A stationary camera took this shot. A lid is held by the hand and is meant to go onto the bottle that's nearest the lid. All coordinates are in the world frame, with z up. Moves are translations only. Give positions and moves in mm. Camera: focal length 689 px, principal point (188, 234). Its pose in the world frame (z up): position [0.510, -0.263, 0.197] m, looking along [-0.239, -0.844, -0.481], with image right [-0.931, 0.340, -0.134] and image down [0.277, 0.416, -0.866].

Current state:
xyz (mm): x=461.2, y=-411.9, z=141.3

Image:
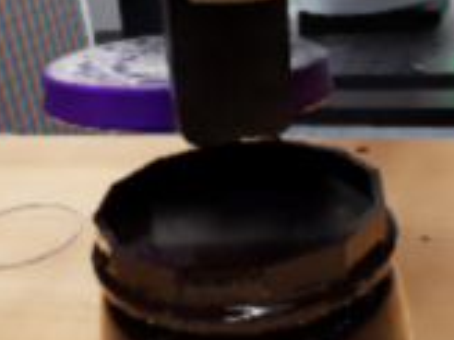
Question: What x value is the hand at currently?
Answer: 461.2 mm
